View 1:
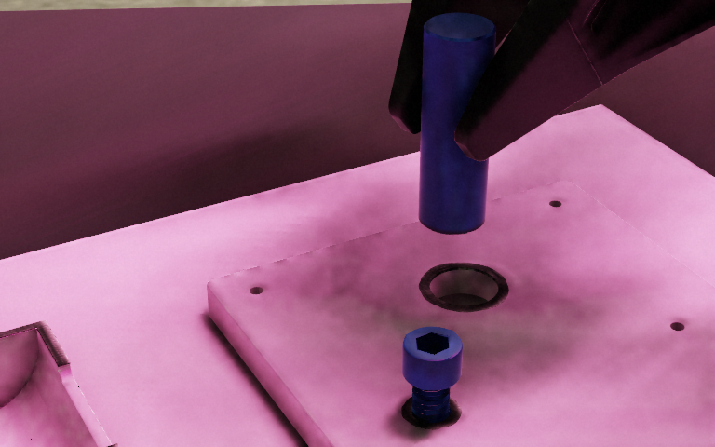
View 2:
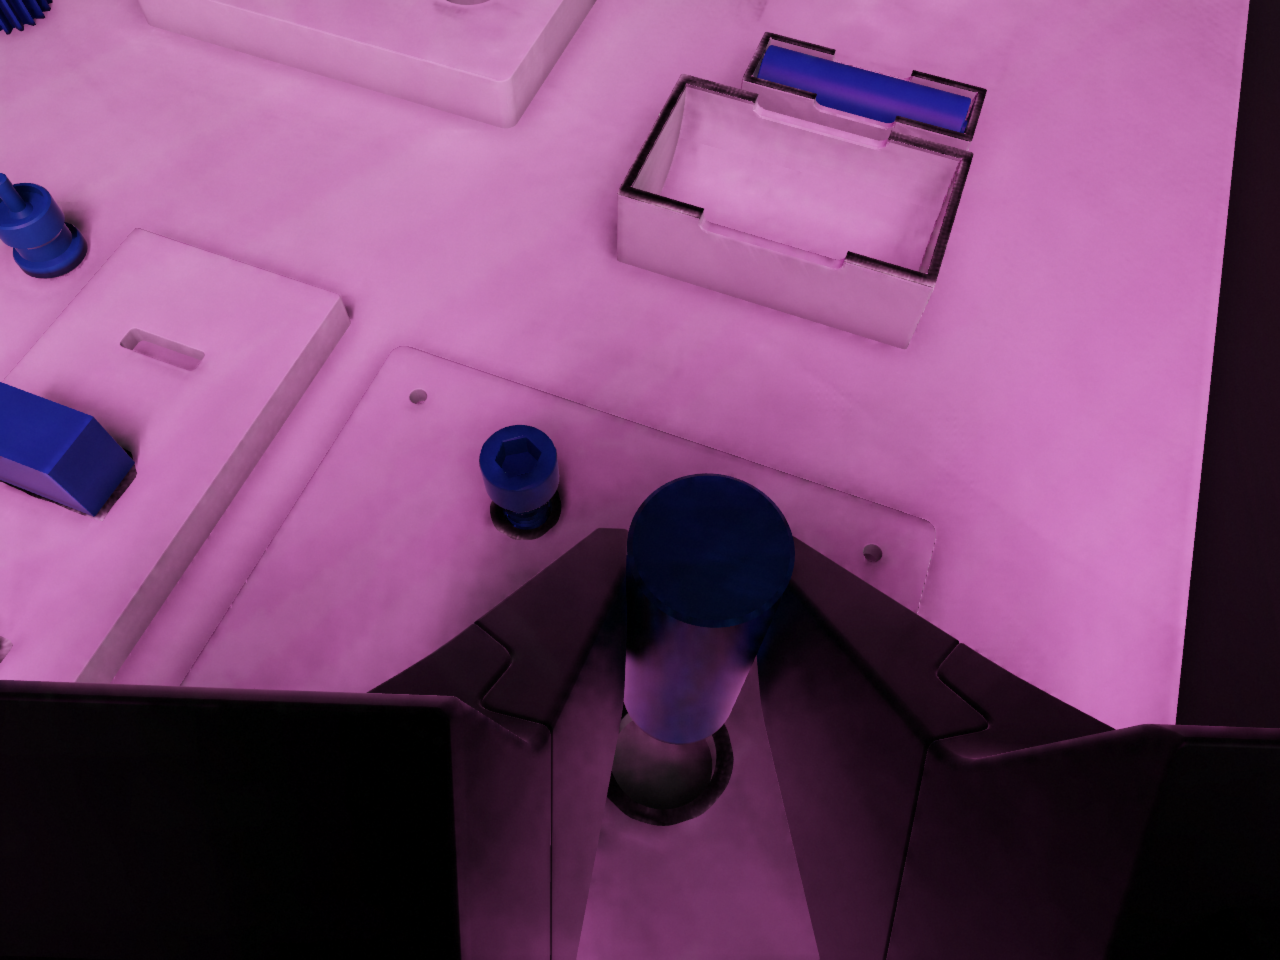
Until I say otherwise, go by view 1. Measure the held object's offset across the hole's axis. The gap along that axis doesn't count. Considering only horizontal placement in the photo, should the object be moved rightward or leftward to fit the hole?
It should be moved rightward.
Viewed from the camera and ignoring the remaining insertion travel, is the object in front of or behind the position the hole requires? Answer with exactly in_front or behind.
in_front
